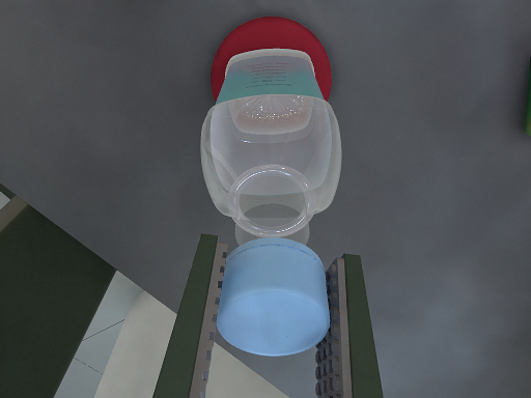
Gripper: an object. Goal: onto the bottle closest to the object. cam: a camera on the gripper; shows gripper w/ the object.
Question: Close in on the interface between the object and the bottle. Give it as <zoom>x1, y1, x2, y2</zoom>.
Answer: <zoom>110, 90, 390, 370</zoom>
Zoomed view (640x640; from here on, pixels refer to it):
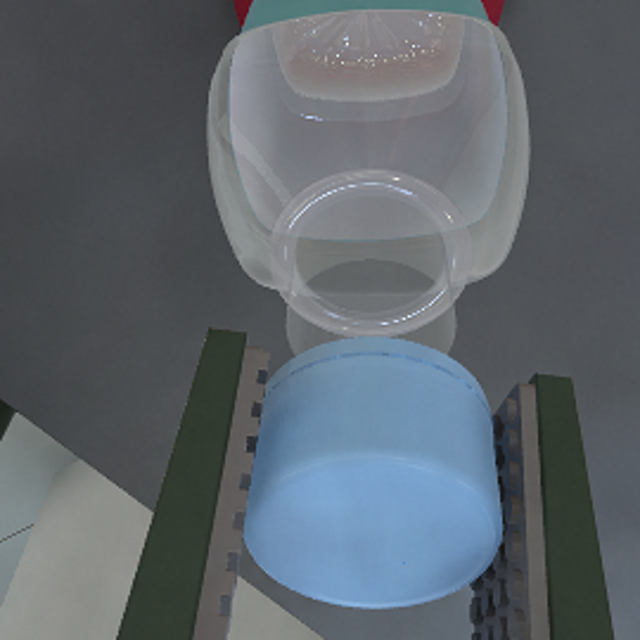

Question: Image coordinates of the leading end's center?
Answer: (373, 419)

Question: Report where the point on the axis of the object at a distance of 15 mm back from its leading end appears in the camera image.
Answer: (371, 515)

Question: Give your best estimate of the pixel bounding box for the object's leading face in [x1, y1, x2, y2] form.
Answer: [258, 335, 489, 490]

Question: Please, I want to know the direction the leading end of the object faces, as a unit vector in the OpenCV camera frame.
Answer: [0.03, -0.60, 0.80]

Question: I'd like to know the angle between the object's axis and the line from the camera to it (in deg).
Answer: 49°

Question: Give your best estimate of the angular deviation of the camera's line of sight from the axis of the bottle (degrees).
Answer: 35°

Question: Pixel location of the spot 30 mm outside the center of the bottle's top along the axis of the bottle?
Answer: (371, 391)

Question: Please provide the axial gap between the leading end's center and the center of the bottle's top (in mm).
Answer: 30 mm

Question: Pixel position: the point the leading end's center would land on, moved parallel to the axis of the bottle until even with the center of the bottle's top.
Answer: (371, 285)

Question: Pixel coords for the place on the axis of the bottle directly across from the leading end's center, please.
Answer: (371, 393)

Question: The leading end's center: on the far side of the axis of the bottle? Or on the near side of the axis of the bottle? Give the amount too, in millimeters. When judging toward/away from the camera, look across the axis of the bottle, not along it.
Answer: far side, 5 mm

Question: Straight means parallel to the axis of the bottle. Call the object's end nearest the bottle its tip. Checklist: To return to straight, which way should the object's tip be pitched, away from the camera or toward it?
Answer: The tip should be pitched 2° away from the camera.

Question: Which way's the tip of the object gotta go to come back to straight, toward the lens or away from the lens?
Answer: Away

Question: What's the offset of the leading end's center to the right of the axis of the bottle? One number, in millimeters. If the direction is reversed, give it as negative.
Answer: 0
